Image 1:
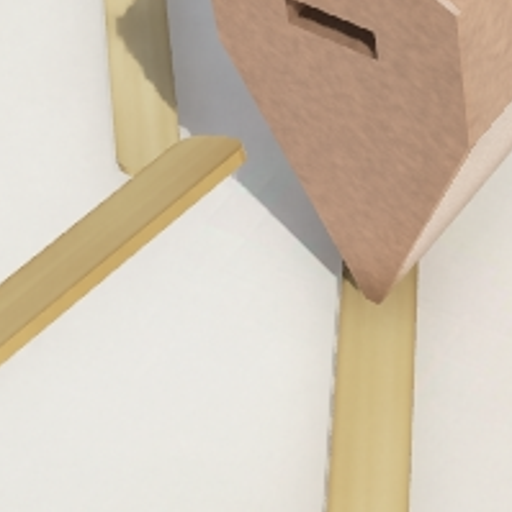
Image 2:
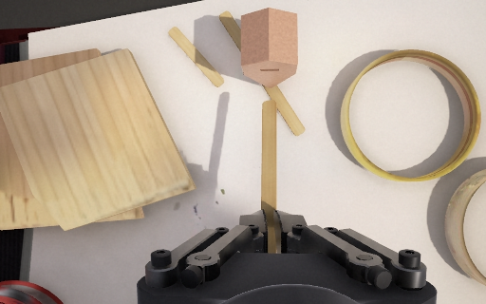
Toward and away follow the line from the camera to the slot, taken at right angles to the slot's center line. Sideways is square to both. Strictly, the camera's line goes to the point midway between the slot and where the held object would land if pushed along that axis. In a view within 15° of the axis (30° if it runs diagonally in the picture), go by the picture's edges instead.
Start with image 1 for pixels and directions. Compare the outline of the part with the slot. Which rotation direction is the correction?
Clockwise

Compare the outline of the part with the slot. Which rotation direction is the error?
Counterclockwise

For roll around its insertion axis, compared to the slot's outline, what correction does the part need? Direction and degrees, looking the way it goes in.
Clockwise 20°

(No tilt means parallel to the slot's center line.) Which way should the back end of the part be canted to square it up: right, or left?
It should be canted right.

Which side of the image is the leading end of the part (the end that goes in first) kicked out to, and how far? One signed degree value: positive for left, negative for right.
-6°

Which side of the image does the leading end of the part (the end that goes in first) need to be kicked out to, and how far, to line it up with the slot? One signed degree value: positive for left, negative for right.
6°

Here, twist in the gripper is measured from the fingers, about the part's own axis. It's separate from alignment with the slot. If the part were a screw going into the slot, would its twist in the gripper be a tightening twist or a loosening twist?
It would be a loosening twist of 24 degrees.

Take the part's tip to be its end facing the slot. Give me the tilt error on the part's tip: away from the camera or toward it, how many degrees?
Away from the camera, 8°

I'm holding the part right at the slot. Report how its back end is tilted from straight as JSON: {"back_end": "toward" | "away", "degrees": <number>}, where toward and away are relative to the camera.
{"back_end": "toward", "degrees": 8}

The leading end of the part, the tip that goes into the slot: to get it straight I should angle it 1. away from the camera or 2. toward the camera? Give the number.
2
